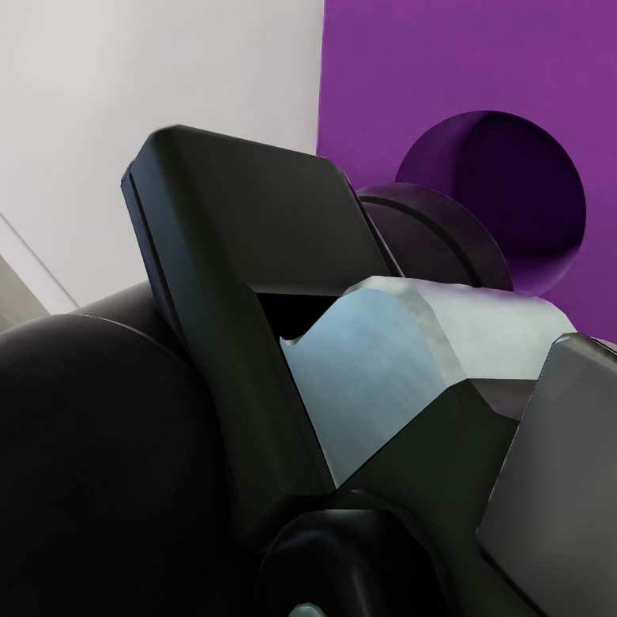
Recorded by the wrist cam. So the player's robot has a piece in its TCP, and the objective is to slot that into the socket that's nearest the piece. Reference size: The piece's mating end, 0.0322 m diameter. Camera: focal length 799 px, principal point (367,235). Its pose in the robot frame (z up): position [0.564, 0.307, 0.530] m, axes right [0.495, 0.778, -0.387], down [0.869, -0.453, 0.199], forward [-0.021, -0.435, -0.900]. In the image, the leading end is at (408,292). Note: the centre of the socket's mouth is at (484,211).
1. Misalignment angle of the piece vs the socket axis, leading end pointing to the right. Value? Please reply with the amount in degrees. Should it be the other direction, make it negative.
+4
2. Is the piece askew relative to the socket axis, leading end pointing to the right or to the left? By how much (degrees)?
right, 4°
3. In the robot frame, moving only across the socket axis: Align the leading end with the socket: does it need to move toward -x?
yes
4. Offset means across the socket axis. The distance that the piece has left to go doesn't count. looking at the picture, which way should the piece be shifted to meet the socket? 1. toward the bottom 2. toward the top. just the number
2
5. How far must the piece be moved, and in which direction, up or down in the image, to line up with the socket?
7.4 mm up
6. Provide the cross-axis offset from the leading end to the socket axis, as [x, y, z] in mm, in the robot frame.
[-4.1, 7.4, 0.0]
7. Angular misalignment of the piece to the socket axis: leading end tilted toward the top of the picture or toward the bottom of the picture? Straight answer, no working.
up
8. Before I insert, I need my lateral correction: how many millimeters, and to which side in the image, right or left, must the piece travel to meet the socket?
4.0 mm, right
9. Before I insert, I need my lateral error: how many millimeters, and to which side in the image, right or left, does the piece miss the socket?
4.0 mm, left
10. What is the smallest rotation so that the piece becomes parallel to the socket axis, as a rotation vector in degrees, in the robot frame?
[-4, 0, 0]
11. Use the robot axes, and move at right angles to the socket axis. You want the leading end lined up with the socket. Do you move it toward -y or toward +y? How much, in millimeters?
+y, 7.4 mm
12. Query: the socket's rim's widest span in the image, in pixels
200 px
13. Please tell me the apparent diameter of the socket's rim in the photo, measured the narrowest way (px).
191 px
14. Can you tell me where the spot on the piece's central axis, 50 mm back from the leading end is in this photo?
(176,465)
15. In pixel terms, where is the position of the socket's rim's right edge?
(587,219)
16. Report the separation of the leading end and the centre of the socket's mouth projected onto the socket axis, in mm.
25.2 mm
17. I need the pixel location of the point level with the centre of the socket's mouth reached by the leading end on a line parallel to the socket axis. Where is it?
(459,253)
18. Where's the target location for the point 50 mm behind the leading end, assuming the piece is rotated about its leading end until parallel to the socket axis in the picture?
(205,450)
